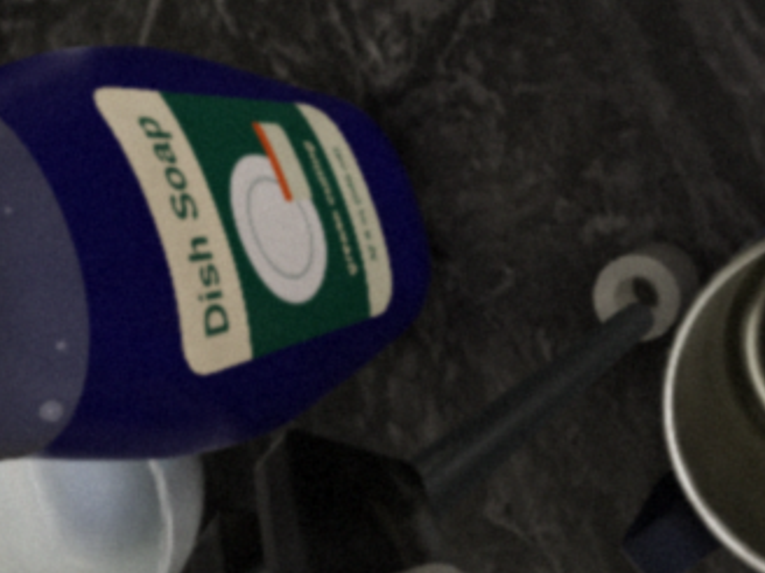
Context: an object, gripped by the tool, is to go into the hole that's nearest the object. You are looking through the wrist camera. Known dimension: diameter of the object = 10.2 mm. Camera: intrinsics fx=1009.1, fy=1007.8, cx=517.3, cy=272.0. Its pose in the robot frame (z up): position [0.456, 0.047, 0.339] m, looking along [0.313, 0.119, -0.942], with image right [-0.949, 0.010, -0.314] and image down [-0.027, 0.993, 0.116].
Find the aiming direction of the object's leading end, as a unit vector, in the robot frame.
[-0.01, -0.01, -1.00]
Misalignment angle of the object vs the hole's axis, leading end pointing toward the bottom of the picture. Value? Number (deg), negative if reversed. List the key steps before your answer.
Leading end at (637, 319)
50 mm back along its center line: (594, 353)
If it were straight, that would be at (596, 351)
The difference has a component of 1.9 px toward the bottom of the picture
At about 3.96 px/mm, that's 1.9 / 3.96 = 0.5 mm
Its back end leans asin(0.5 / 50) = 1° that way, so its leading end points toward the top of the picture
So: -1
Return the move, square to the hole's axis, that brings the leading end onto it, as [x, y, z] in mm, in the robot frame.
[0.8, -6.0, 0.0]
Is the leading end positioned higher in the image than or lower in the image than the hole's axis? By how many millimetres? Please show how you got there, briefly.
Leading end at (637, 319), hole at (635, 298)
Gap along the axis ≈ 1.9 mm
Pushed straight in, it lands at (638, 318)
Its miss has a component of 19.9 px toward the bottom of the picture
Scale that way ≈ 3.33 px/mm
Offset = 19.9 / 3.33 = 6.0 mm
So: 6.0 mm lower
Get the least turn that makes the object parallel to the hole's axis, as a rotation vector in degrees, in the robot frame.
[1, 0, 0]
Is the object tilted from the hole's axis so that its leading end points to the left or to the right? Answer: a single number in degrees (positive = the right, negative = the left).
0
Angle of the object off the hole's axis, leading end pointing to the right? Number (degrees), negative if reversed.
0
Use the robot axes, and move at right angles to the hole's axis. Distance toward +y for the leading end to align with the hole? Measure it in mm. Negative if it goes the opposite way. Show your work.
Move to the right ≈ -0.9 mm, along [-1.00, 0.01, 0.00]
Move toward the bottom of the picture ≈ -6.0 mm, along [0.01, 1.00, 0.00]
y: -0.9 × 0.01 + -6.0 × 1.0 = -6.0 mm
So: -6.0
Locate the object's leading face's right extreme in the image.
(654, 320)
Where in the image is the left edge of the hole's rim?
(613, 297)
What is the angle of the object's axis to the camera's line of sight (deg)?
16
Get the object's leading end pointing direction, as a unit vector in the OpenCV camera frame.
[0.32, -0.13, 0.94]
